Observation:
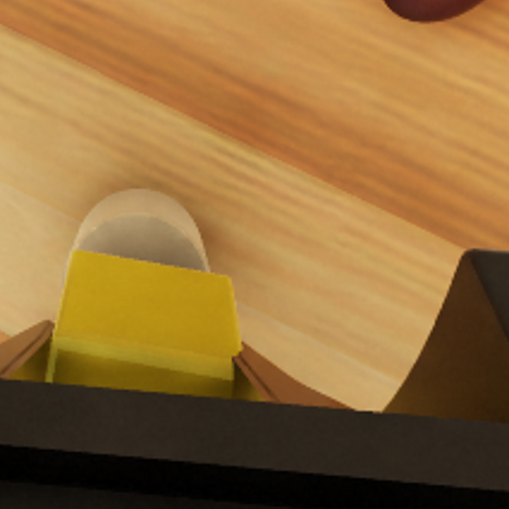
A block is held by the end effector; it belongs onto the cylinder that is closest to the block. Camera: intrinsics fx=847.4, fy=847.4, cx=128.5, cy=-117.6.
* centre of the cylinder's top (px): (136, 292)
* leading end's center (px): (139, 337)
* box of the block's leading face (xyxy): [47, 245, 231, 430]
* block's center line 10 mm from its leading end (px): (137, 370)
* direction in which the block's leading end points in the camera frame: [0.04, -0.02, 1.00]
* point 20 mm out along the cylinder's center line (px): (134, 326)
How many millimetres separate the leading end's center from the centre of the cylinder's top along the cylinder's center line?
Unclear from nearly end-on: roughly 0 to 17 mm. A side view would settle it.
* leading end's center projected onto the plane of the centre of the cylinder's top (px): (139, 328)
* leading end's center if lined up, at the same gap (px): (136, 301)
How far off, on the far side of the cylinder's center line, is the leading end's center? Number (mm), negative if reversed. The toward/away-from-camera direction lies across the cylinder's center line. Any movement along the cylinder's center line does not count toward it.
6
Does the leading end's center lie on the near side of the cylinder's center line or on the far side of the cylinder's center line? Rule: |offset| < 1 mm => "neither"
far side
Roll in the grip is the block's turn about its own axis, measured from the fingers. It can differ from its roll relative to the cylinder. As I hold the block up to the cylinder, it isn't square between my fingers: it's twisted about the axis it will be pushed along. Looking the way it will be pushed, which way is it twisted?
Clockwise
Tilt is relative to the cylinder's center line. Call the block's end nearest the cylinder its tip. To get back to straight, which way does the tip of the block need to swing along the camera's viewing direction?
Away from the camera
